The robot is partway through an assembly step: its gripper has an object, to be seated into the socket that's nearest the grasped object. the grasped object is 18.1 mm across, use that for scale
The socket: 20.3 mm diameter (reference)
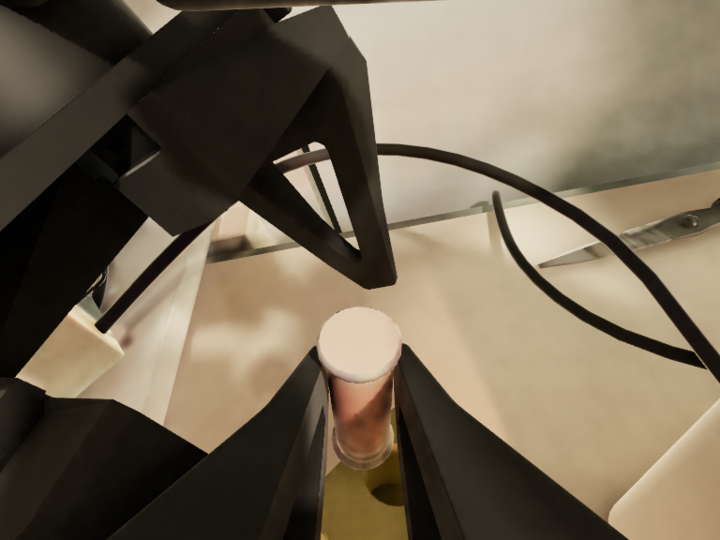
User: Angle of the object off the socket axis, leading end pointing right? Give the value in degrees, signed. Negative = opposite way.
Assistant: 0
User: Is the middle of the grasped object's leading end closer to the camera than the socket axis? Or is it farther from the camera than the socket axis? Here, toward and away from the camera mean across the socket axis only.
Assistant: farther
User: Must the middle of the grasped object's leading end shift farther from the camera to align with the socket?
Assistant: no
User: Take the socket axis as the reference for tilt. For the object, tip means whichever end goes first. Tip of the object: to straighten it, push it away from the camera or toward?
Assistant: Toward
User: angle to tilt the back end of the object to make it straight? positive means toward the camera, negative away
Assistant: -9°
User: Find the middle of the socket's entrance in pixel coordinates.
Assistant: [395, 473]
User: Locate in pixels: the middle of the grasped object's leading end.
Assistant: [363, 439]
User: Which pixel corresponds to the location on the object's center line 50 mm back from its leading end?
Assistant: [359, 345]
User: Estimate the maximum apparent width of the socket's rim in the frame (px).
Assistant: 67 px
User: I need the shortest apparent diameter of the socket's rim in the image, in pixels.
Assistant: 62 px
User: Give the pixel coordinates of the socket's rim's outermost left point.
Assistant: [363, 470]
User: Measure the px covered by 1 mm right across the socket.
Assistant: 3.2
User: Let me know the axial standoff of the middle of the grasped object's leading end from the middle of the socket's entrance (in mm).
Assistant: 15.5 mm
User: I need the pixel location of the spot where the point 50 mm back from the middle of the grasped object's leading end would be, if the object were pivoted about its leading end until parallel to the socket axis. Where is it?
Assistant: [363, 317]
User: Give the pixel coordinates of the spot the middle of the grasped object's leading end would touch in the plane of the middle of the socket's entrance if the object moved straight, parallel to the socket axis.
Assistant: [363, 466]
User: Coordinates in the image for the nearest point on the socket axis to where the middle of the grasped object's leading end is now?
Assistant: [398, 445]
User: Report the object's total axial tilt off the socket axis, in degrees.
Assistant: 9°
